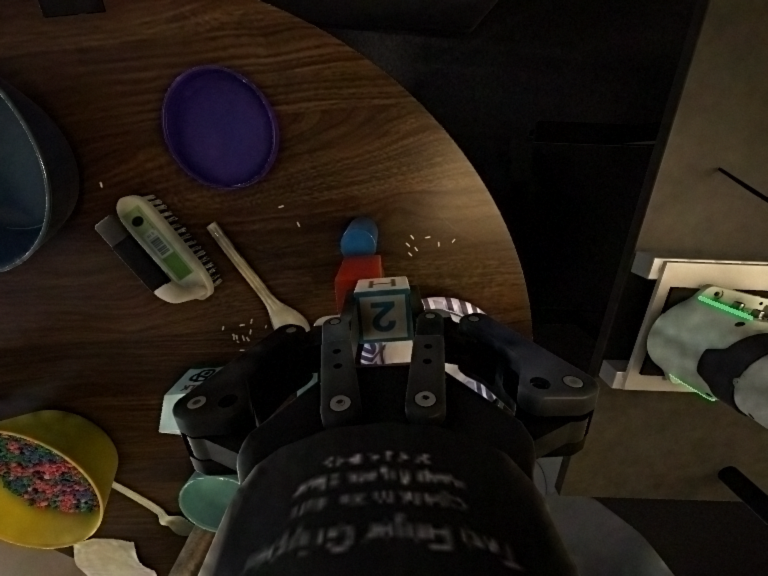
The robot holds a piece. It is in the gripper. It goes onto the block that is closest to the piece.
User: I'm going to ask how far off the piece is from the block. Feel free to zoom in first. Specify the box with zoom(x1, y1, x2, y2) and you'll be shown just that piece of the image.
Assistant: zoom(320, 240, 470, 390)
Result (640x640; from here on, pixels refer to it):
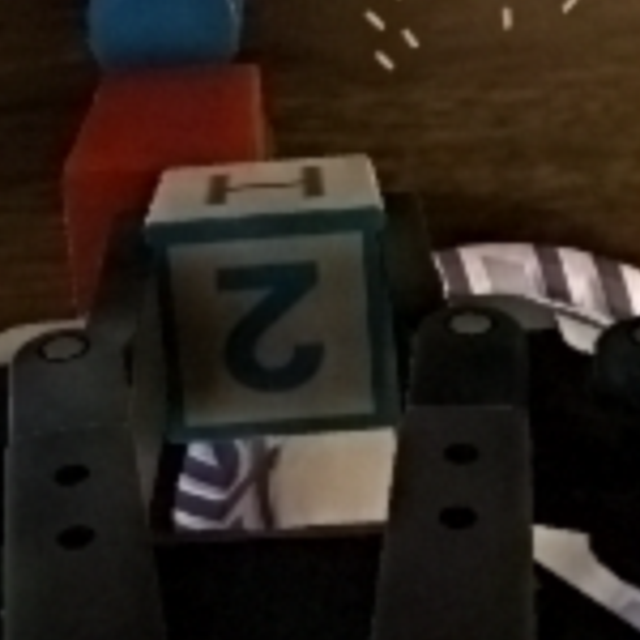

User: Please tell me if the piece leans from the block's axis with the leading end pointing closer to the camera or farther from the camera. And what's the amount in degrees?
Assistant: 6° farther

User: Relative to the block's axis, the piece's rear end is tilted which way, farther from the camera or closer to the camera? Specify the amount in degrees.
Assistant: 6° closer

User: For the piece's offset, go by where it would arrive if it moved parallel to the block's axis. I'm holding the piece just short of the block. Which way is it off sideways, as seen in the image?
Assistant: Right.

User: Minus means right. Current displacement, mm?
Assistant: -17 mm

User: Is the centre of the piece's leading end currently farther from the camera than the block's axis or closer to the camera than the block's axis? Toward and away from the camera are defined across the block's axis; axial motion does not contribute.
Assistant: Closer

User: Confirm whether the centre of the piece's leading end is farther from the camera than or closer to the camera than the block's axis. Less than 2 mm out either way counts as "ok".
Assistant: Closer
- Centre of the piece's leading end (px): (273, 259)
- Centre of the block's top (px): (164, 257)
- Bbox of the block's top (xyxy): [58, 161, 265, 348]
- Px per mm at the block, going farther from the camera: 5.9
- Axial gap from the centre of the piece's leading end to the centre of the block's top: 9 mm
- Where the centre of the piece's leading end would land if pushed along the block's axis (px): (274, 237)
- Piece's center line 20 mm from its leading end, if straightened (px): (273, 316)
